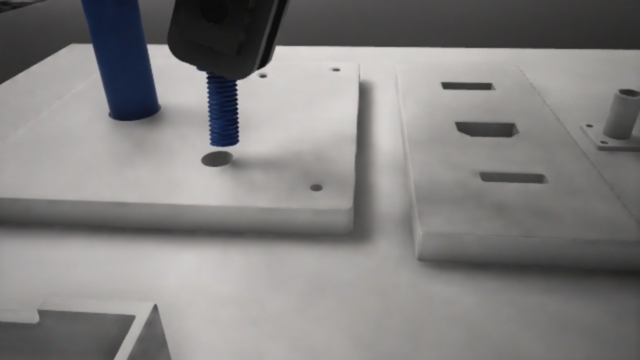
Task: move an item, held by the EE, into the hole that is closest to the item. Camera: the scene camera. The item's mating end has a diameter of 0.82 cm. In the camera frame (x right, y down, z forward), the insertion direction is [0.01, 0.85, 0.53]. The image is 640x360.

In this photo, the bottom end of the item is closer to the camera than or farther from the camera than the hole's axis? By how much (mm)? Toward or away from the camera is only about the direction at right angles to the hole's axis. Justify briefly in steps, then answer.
Lower end at (224, 143), hole at (217, 158)
Gap along the axis ≈ 5.0 mm
Pushed straight in, it lands at (226, 159)
Its miss has a component of 1.6 px closer to the camera
Scale that way ≈ 1.67 px/mm
Offset = 1.6 / 1.67 = 1.0 mm
So: closer, 1.0 mm

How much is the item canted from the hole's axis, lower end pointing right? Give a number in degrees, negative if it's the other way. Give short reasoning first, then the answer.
Lower end at (224, 143)
10 mm back along its center line: (223, 107)
If it were straight, that would be at (220, 110)
The difference has a component of 3.2 px right
At about 3.74 px/mm, that's 3.2 / 3.74 = 0.9 mm
Its rear end leans asin(0.9 / 10) = 5° that way, so its lower end points left
So: -5

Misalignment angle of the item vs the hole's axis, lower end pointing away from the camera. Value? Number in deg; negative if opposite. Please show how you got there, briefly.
If it were straight, the item would be seen about 63° from end-on
It's seen about 75° from end-on
Its rear end leans 75 - 63 = 12° farther from the camera, so its lower end points closer to the camera
So: -12
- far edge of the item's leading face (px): (223, 139)
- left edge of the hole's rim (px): (201, 160)
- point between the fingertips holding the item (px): (227, 36)
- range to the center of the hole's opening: 14.4 cm
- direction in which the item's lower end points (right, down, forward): [-0.02, 0.94, 0.33]
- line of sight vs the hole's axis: 62 degrees
